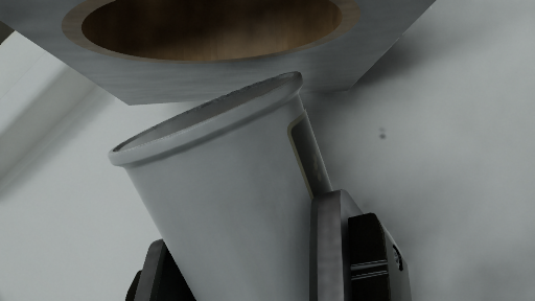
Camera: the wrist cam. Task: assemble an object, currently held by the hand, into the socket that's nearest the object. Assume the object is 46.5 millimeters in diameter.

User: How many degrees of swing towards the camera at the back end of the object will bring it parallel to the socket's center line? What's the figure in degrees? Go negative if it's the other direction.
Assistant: 13

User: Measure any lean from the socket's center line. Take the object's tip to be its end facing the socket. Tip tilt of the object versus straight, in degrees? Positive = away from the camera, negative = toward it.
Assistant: -13°

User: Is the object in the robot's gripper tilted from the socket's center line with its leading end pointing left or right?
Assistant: Left

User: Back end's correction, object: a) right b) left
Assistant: b

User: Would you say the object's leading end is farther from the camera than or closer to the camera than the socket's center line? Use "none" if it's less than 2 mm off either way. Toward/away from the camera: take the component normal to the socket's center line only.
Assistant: Farther

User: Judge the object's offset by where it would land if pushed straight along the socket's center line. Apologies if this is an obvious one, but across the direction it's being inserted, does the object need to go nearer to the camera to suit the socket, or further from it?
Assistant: nearer

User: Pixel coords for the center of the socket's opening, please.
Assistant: (214, 30)

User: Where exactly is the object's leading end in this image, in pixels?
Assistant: (203, 110)

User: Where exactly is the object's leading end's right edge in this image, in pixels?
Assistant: (298, 70)

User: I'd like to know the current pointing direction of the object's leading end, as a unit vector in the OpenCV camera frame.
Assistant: [-0.38, -0.91, -0.19]

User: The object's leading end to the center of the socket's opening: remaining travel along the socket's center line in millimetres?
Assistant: 11.9 mm

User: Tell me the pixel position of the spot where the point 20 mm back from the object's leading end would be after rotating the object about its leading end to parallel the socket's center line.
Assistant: (209, 199)

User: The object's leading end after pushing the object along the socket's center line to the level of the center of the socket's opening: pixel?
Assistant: (200, 58)
